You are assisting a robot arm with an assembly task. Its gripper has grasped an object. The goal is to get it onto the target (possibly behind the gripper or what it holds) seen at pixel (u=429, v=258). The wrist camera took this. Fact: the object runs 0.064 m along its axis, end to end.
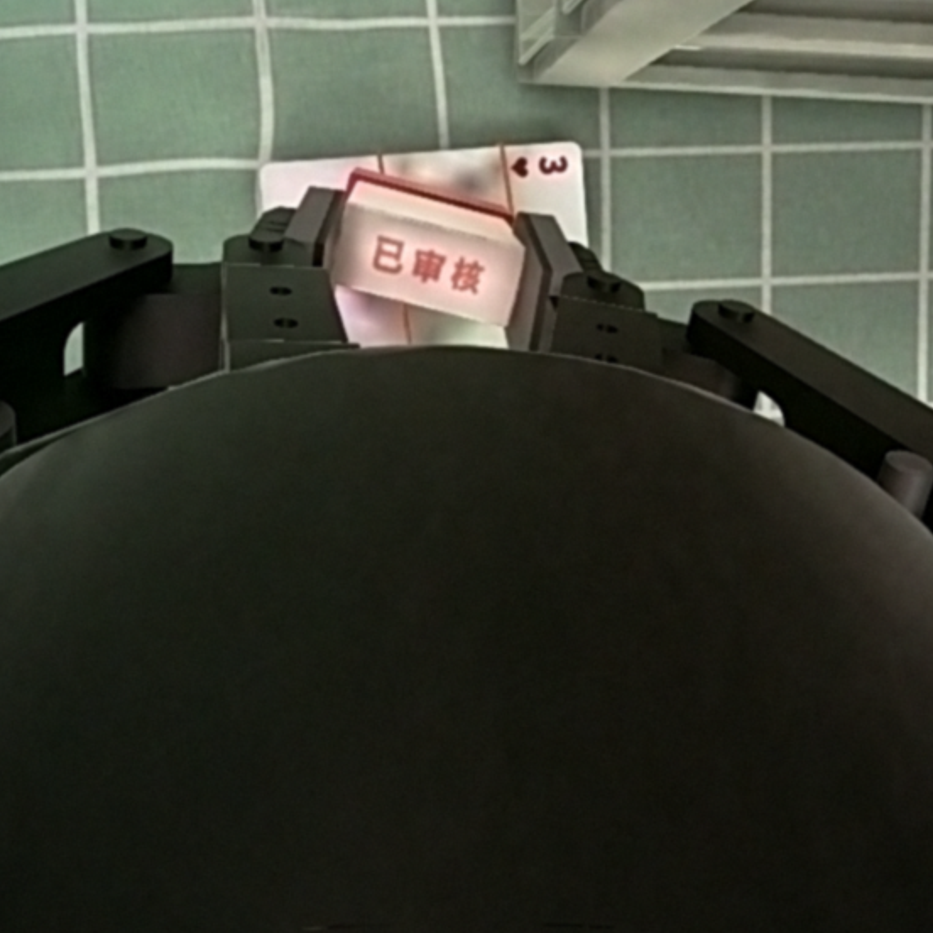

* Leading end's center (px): (421, 221)
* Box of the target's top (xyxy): [257, 135, 596, 381]
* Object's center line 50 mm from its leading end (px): (426, 253)
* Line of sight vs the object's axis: 7°
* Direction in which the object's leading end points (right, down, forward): [-0.03, -0.19, 0.98]
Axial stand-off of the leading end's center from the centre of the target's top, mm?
Hard to tell when looking along the axis: about 6 to 31 mm. A side view would help.
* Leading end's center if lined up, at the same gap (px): (433, 261)
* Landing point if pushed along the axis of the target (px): (418, 221)
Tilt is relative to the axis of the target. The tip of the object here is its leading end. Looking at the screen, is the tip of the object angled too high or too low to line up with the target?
Too high
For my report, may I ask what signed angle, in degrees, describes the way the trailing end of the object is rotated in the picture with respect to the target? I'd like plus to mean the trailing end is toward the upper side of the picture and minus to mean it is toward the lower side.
-7°
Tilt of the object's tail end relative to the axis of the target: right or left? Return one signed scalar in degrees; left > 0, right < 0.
1
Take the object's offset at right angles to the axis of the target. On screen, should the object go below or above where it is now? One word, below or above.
below
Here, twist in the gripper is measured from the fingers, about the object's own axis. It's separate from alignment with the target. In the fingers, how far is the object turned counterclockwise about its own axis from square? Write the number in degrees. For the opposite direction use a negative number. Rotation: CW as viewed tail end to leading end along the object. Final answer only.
-8
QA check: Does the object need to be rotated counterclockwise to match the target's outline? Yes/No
Yes
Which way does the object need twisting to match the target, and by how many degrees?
Counterclockwise, 19°
